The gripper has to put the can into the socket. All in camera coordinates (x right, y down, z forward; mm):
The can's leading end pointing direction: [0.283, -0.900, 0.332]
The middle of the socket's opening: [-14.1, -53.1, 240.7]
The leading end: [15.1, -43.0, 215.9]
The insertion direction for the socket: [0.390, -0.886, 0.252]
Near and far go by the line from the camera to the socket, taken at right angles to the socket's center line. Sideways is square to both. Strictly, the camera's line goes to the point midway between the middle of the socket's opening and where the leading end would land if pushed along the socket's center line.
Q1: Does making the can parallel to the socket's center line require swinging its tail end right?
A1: no

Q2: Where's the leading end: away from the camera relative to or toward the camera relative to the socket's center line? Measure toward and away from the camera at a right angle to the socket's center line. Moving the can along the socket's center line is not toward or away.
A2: toward

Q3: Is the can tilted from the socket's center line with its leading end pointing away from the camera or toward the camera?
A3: away

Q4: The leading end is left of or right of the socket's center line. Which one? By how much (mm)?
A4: right, 28.5 mm
